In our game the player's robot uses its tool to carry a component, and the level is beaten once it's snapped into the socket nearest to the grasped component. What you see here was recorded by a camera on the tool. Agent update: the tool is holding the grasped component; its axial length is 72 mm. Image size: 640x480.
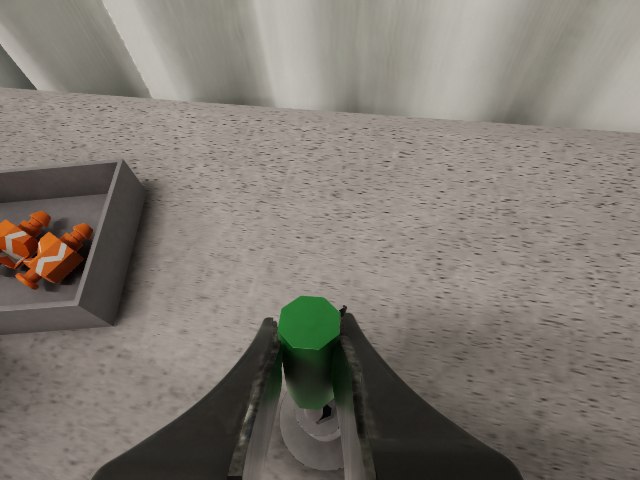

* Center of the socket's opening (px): x=320, y=406
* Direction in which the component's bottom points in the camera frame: [0.01, 0.70, 0.72]
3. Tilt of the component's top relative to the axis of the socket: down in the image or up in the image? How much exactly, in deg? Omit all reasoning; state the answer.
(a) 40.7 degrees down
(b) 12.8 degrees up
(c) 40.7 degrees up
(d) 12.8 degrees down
b
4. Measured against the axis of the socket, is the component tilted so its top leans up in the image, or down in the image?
Up
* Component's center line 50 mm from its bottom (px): x=311, y=360
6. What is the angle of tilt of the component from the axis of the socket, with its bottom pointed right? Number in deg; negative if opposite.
-3.6
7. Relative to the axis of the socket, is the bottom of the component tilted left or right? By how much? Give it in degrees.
Left, 3.6 degrees
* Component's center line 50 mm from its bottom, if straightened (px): x=299, y=398
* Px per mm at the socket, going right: 2.4
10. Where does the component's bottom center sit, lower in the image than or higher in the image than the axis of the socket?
Lower
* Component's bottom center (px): x=314, y=418
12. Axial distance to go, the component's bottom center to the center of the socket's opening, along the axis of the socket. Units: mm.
Hard to tell when looking along the axis: probably 0 to 18 mm. A side view would settle it.
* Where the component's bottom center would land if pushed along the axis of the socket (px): x=314, y=419
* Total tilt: 13.3 degrees
